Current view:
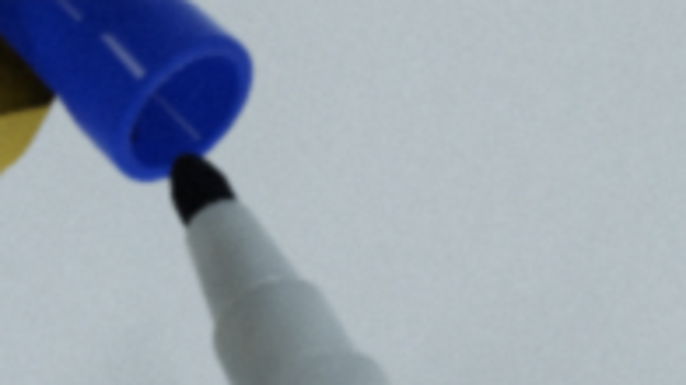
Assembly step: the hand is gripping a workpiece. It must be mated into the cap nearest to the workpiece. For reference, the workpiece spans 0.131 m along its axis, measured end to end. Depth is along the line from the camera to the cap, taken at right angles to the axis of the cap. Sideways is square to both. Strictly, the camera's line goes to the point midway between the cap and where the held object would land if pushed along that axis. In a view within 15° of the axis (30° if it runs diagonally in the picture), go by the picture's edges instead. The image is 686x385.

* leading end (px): (182, 158)
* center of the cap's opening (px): (186, 112)
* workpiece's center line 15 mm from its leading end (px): (248, 281)
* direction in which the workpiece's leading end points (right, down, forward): [-0.36, -0.66, 0.66]
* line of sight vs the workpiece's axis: 44°
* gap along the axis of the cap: 3 mm
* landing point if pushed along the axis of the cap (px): (160, 137)
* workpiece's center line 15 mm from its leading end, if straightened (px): (304, 276)
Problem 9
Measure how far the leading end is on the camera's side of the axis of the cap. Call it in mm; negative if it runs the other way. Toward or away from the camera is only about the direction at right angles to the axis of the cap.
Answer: 0
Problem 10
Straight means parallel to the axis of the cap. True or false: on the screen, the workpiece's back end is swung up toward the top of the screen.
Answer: False
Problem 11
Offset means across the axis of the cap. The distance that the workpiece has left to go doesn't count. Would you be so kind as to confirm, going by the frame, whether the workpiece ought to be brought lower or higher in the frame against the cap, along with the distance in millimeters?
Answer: Higher, 3 mm
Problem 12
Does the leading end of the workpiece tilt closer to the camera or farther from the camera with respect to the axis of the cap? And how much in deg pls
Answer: 16° farther
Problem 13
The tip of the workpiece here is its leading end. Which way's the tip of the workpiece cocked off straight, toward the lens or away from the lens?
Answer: Away
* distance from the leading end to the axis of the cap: 3 mm
